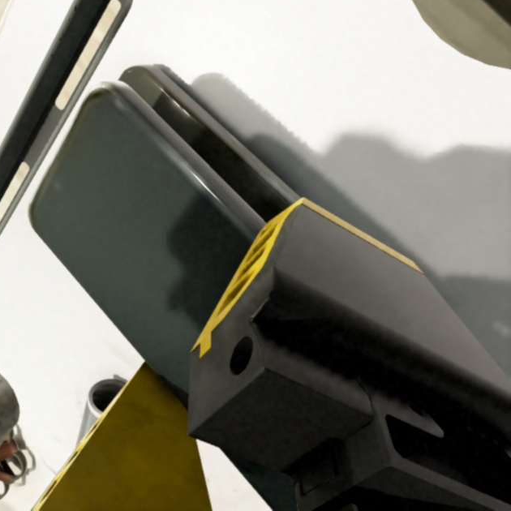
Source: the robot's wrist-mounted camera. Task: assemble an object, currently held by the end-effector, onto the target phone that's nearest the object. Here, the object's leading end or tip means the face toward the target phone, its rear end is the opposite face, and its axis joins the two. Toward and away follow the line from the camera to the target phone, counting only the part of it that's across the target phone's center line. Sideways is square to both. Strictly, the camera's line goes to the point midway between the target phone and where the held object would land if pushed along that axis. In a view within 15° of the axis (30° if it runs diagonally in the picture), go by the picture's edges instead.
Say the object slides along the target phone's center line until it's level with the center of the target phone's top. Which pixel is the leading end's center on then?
[243, 259]
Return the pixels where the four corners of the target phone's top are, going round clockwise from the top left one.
[130, 54], [459, 356], [307, 453], [47, 194]
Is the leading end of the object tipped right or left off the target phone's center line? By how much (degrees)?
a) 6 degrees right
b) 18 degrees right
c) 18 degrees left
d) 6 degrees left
a
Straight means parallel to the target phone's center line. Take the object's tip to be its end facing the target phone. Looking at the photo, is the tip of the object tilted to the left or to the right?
To the right.
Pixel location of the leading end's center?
[211, 296]
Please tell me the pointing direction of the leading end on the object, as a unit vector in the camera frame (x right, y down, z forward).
[0.49, -0.23, 0.84]
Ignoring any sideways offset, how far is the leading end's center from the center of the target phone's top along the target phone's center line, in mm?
32 mm
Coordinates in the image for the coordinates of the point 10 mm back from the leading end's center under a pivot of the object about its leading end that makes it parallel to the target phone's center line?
[199, 310]
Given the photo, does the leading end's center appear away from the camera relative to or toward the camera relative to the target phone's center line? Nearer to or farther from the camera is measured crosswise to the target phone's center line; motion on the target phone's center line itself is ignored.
Toward
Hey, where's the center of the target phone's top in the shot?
[222, 263]
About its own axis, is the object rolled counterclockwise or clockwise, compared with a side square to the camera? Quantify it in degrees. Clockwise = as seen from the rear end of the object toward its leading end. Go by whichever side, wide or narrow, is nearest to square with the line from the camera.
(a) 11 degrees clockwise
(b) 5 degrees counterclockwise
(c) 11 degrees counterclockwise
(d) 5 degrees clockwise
b
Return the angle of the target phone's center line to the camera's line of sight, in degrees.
33 degrees
